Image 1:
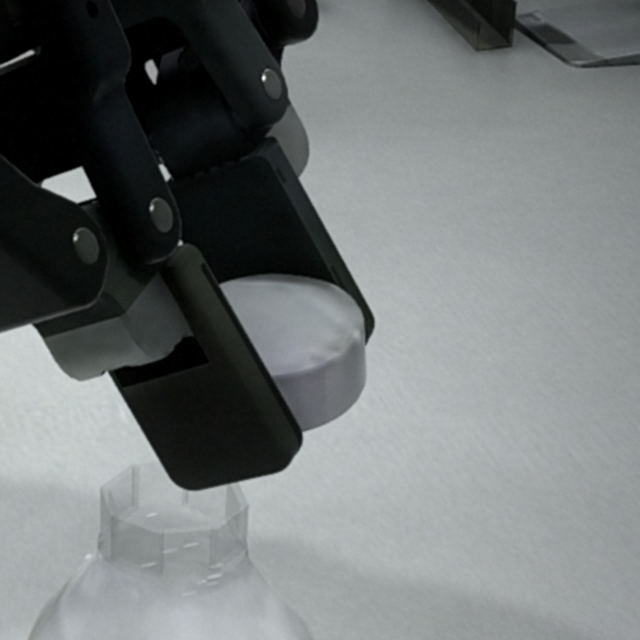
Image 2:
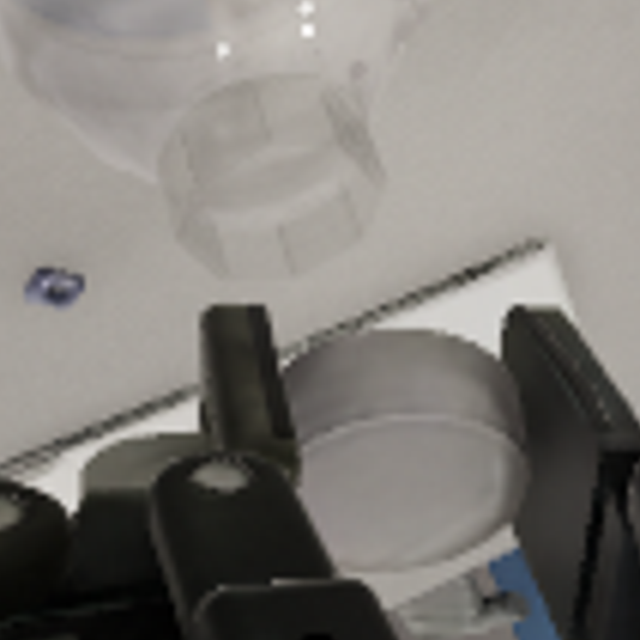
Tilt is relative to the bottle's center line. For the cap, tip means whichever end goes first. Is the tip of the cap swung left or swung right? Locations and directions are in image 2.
It's swung right.
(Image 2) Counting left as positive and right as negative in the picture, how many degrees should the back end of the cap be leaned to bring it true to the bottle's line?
-8°
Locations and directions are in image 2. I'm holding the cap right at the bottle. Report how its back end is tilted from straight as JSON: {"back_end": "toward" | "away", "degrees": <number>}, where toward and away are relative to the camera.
{"back_end": "toward", "degrees": 6}
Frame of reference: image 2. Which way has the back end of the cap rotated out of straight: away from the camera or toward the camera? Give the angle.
Toward the camera, 6°
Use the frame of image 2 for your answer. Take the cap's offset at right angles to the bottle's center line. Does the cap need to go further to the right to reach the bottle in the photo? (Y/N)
N
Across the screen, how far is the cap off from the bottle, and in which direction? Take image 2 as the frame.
4.0 mm to the right
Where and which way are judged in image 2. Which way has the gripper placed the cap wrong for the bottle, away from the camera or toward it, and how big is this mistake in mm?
Away from the camera, 14.7 mm.
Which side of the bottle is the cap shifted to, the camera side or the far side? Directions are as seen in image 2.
The far side, 14.7 mm.
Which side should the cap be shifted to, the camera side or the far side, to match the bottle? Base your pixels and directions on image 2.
The camera side, 14.7 mm.
